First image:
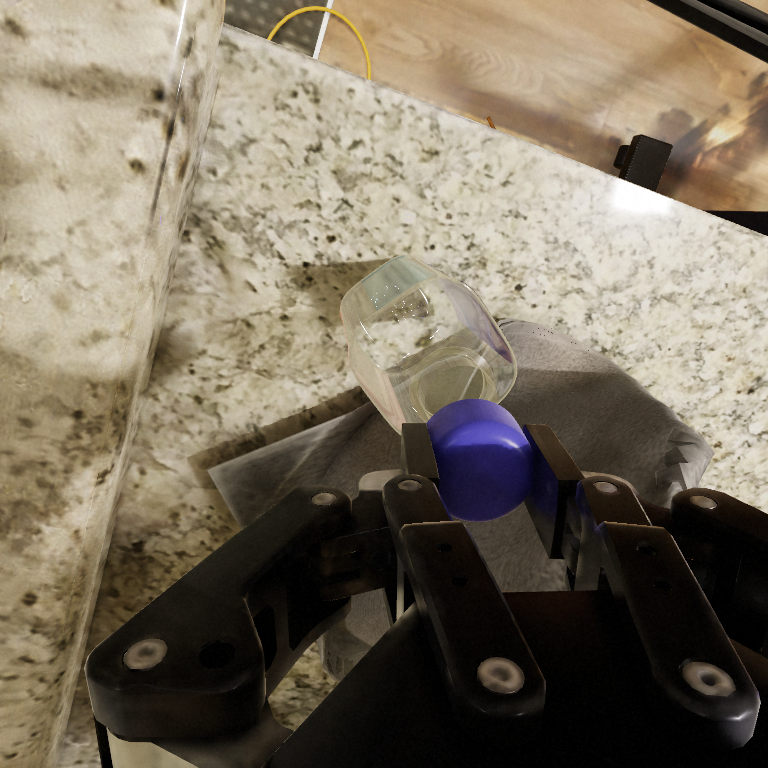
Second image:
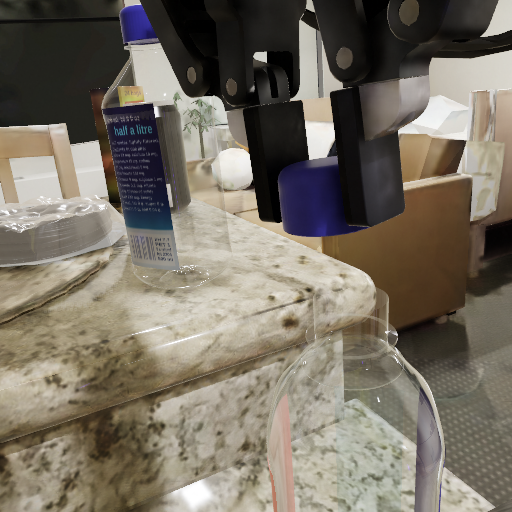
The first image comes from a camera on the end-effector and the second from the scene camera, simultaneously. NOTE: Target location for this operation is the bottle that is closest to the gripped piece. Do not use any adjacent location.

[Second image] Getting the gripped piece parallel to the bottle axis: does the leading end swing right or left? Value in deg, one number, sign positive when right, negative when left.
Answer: -4
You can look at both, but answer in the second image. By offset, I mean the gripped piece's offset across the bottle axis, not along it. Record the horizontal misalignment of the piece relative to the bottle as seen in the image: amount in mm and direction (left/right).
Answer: 5.6 mm left
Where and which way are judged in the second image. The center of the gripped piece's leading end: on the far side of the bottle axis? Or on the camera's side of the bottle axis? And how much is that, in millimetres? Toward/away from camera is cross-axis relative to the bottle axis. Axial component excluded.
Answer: Camera's side, 2.2 mm
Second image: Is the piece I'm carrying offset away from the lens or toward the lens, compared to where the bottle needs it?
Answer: It's offset toward the lens.
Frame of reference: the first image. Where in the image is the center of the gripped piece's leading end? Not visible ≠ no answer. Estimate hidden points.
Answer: (470, 447)
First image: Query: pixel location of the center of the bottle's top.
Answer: (461, 401)
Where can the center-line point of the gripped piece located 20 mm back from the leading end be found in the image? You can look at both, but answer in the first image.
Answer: (483, 478)
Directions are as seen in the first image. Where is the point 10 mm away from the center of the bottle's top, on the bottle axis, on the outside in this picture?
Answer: (468, 411)
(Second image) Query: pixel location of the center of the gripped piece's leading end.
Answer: (331, 223)
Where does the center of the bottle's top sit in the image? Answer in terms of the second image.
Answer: (350, 297)
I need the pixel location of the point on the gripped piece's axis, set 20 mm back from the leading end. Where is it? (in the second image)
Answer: (324, 161)
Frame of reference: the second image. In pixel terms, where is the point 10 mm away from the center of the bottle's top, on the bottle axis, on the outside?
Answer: (349, 269)
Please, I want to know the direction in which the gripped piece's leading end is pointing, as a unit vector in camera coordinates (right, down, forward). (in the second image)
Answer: [0.14, 0.95, 0.29]
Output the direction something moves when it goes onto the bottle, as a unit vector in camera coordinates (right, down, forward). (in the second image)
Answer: [0.08, 0.95, 0.32]
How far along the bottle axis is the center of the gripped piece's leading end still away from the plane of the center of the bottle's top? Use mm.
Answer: 26.9 mm
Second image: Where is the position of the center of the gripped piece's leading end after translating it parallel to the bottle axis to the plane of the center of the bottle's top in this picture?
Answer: (333, 299)
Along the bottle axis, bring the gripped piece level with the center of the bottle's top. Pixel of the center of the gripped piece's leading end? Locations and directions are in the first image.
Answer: (451, 415)
